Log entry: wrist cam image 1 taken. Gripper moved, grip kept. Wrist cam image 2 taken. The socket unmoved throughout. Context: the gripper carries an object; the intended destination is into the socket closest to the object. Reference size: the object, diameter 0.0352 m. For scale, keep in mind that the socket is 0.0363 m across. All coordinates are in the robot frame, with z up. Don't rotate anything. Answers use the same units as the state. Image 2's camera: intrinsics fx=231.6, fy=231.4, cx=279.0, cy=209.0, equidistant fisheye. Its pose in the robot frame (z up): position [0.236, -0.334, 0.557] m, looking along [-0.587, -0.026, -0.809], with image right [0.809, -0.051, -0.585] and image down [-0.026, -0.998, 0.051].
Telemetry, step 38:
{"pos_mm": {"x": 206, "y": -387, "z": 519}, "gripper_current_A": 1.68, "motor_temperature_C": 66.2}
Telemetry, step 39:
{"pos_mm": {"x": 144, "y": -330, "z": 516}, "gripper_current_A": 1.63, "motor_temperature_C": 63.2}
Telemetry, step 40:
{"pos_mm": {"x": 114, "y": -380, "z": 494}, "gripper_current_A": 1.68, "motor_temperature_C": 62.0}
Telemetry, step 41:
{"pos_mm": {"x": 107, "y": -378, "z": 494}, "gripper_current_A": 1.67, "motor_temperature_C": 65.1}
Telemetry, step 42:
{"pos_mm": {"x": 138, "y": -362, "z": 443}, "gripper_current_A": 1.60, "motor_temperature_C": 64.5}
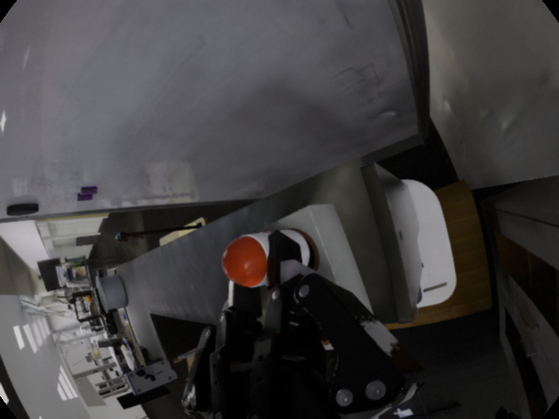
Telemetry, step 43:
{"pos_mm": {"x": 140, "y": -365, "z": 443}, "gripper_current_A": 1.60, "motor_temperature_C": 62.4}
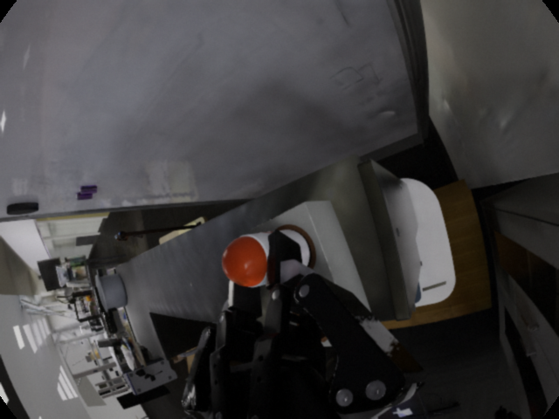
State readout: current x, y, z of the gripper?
{"x": 140, "y": -365, "z": 443}
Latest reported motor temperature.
62.4 C
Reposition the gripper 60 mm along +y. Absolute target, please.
{"x": 140, "y": -305, "z": 443}
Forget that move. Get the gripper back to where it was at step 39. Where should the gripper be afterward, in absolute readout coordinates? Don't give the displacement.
{"x": 144, "y": -330, "z": 516}
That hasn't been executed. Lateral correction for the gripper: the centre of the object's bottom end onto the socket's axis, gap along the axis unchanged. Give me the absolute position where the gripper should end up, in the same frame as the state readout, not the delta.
{"x": 138, "y": -366, "z": 443}
